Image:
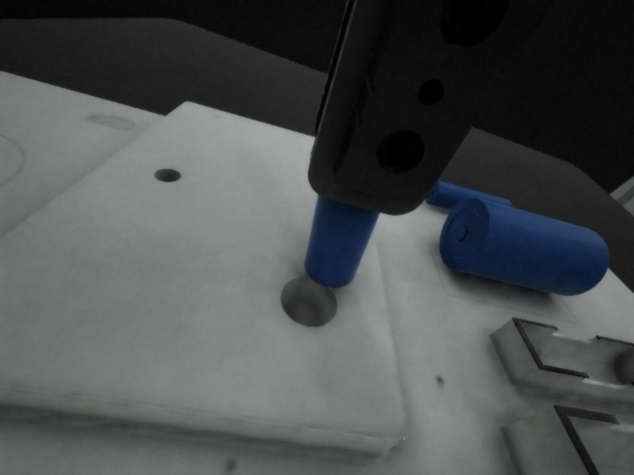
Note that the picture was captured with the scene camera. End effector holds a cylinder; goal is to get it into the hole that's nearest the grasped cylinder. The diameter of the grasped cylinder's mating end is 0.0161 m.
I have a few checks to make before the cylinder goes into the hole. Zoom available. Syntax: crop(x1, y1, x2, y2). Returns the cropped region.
crop(270, 170, 470, 370)
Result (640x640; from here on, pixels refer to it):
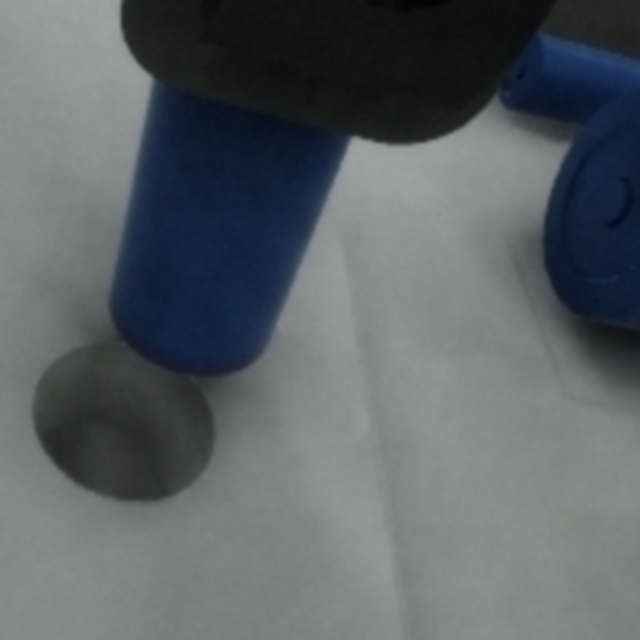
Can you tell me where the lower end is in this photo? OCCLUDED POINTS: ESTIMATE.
(190, 313)
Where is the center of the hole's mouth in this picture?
(125, 415)
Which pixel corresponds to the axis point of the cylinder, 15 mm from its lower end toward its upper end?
(224, 197)
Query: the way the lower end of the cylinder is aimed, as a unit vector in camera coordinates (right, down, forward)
[-0.16, 0.73, 0.66]
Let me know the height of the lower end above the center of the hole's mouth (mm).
5
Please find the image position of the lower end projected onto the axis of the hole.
(138, 385)
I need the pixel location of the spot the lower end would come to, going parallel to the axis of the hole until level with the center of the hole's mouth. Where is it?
(177, 342)
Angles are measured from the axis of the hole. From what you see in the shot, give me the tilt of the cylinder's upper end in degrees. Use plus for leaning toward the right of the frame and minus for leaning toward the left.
-5.4°
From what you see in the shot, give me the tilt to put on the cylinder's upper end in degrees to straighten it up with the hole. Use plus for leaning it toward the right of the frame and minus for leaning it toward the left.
5.4°
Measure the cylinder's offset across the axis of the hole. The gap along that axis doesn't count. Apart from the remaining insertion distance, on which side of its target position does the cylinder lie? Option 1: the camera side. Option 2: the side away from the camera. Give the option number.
2
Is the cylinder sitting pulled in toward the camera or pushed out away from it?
Pushed out away from the camera, 11 mm.
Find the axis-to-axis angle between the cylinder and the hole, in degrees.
5.9
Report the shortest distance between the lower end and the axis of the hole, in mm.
11
